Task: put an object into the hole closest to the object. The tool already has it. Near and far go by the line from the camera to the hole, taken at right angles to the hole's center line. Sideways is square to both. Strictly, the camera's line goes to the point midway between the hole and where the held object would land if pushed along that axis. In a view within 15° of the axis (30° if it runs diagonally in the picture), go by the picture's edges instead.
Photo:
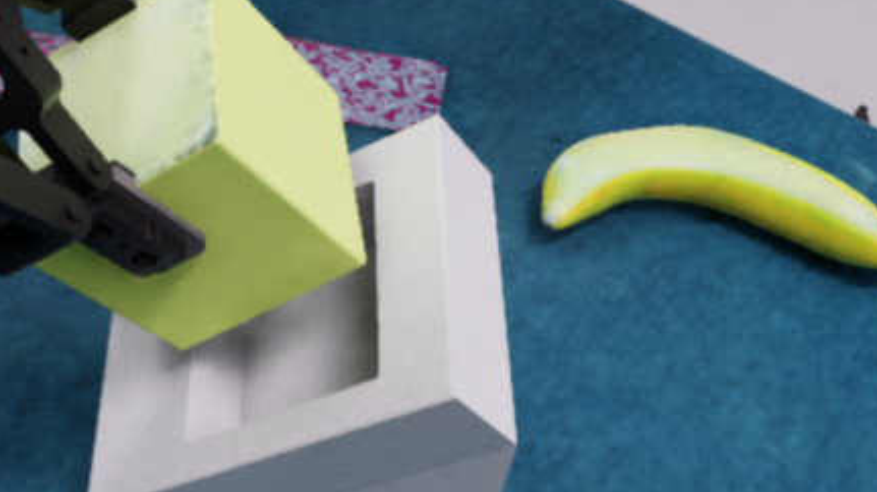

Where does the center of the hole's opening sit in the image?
[280, 309]
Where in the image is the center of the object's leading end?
[263, 221]
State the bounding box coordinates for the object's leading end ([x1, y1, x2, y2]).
[174, 94, 368, 353]
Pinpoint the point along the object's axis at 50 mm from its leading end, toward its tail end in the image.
[158, 138]
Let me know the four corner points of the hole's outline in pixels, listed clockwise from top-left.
[200, 254], [375, 179], [379, 377], [183, 443]
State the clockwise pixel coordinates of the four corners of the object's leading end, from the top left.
[174, 184], [340, 94], [368, 265], [182, 353]
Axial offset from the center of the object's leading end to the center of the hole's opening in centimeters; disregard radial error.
0.87 cm
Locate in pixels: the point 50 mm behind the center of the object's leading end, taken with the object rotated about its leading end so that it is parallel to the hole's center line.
[155, 133]
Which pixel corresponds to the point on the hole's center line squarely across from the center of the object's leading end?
[263, 297]
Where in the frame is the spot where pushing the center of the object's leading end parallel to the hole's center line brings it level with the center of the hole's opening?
[279, 234]
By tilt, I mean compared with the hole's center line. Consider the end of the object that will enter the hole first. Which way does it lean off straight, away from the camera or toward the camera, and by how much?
Away from the camera, 3°
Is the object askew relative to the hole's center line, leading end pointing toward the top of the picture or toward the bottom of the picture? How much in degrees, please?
up, 1 deg
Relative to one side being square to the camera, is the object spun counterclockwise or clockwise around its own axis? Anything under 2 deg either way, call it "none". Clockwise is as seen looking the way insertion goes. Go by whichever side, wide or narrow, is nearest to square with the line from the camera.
clockwise
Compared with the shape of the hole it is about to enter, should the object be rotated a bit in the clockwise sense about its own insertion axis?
Yes
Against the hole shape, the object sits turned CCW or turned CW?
CCW
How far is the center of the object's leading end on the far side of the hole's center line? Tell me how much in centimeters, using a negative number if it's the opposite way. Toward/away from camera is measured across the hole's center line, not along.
2.35
